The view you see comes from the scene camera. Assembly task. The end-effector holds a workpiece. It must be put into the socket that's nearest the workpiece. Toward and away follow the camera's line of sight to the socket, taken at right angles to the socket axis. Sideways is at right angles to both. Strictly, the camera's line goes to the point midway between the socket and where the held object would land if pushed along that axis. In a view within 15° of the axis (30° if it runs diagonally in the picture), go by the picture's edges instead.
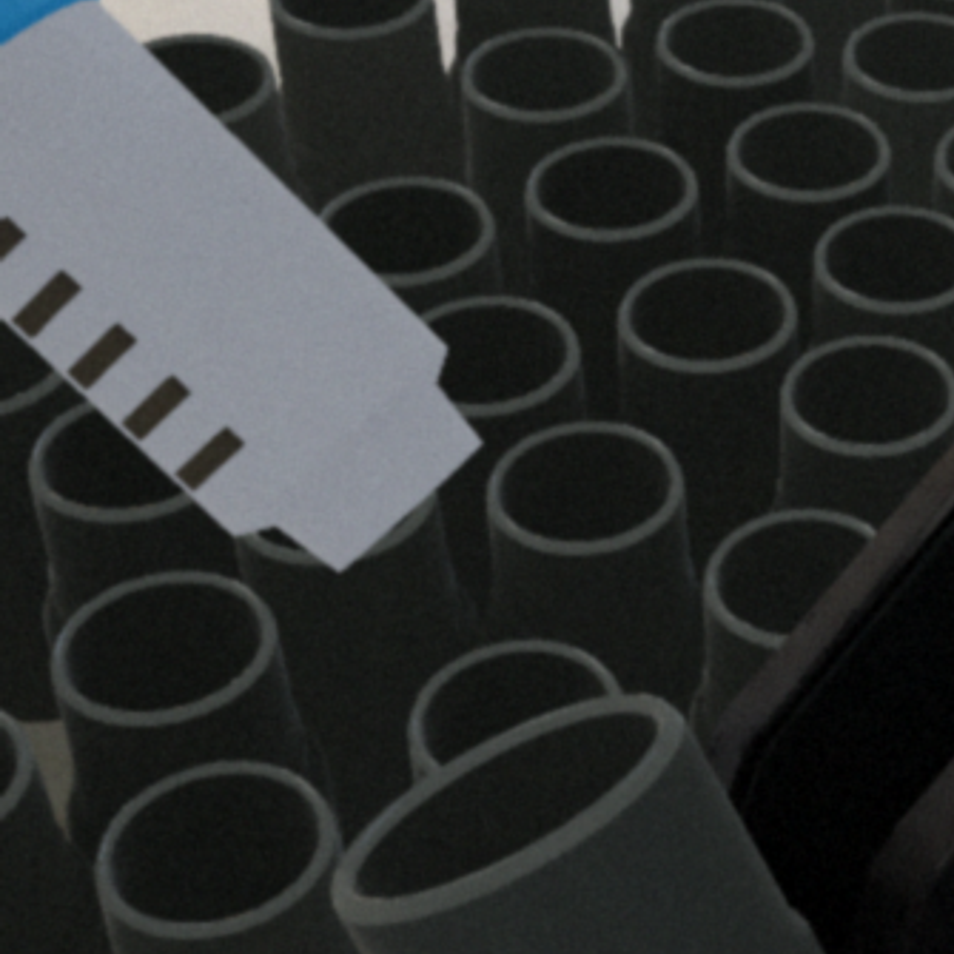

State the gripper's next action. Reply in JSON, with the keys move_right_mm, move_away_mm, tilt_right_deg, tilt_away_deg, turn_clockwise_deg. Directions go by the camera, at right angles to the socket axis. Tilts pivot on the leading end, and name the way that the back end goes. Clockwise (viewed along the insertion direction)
{"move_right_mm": -3.4, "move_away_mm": 3.0, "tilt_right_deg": 15, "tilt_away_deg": -12, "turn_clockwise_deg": 0}
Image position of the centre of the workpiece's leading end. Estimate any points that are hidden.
(411, 506)
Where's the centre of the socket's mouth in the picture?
(504, 795)
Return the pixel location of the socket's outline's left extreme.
(349, 884)
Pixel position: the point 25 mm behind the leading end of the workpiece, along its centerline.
(56, 164)
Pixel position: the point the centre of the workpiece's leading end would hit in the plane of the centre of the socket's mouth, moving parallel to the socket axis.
(569, 778)
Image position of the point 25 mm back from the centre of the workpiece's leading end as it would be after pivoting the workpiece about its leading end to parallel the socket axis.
(170, 91)
